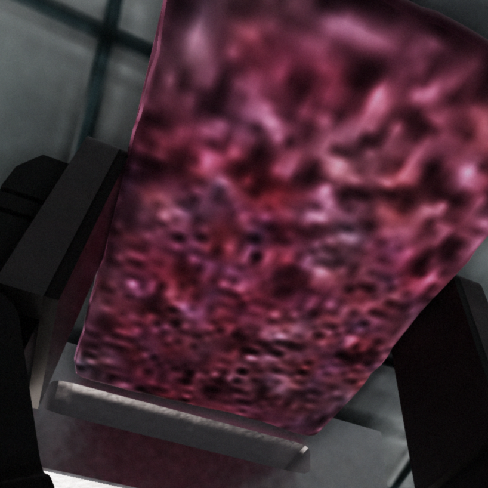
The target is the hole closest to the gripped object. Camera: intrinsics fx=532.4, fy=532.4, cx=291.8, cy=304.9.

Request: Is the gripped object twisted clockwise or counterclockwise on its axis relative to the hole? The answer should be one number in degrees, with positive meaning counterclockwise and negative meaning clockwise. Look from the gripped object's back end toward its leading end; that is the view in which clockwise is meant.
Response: 0
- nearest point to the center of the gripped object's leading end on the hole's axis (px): (190, 423)
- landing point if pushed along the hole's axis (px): (199, 408)
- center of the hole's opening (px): (187, 429)
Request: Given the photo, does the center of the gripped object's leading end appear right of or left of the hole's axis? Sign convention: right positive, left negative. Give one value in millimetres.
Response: 0.1
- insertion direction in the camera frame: [-0.42, 0.64, 0.65]
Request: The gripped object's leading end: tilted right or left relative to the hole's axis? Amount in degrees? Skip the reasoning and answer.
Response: 1° right
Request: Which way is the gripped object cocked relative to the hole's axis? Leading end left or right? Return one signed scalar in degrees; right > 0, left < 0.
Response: 1
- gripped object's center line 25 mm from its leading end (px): (239, 338)
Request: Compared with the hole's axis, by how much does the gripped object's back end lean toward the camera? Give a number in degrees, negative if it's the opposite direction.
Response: -2
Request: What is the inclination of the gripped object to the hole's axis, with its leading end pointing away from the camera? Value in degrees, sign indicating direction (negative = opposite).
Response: -2
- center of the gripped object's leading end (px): (202, 403)
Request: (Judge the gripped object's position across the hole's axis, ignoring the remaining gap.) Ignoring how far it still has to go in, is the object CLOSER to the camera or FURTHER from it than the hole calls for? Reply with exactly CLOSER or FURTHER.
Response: FURTHER
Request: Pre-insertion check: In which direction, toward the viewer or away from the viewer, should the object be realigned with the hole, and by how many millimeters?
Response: Toward the viewer, 6.6 mm
